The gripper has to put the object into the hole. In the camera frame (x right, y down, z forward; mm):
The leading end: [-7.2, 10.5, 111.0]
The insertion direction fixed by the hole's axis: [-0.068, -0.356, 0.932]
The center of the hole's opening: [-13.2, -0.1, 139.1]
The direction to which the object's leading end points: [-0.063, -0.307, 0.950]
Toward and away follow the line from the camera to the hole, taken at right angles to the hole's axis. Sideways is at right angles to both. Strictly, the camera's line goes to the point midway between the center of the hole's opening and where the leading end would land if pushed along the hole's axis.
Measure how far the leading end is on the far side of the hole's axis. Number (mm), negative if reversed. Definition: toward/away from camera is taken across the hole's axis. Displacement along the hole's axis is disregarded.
0
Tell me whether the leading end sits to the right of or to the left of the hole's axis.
right
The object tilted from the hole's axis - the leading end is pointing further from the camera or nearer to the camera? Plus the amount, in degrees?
further, 3 degrees
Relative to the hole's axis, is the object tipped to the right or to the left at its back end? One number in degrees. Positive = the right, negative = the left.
0
